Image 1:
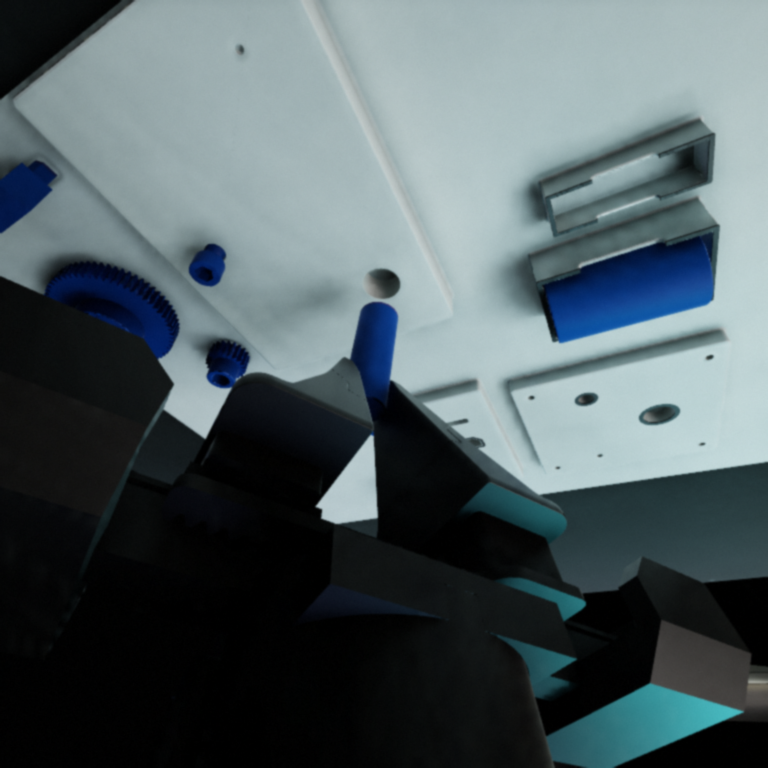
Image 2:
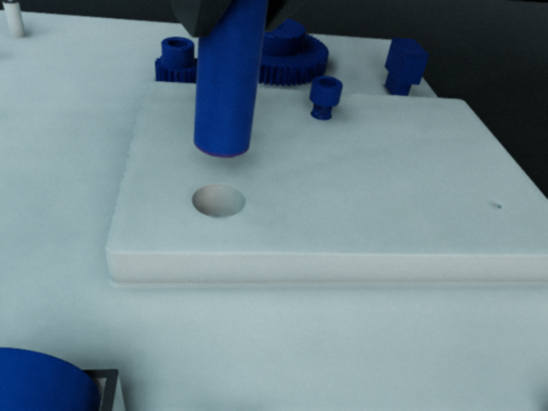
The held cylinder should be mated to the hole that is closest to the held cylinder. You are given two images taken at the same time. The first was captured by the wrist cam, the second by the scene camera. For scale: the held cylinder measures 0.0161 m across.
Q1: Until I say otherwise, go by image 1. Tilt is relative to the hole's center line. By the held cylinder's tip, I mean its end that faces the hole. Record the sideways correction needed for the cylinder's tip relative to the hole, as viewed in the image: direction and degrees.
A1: Left, 3°

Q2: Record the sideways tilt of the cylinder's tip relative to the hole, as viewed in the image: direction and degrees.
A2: Right, 3°
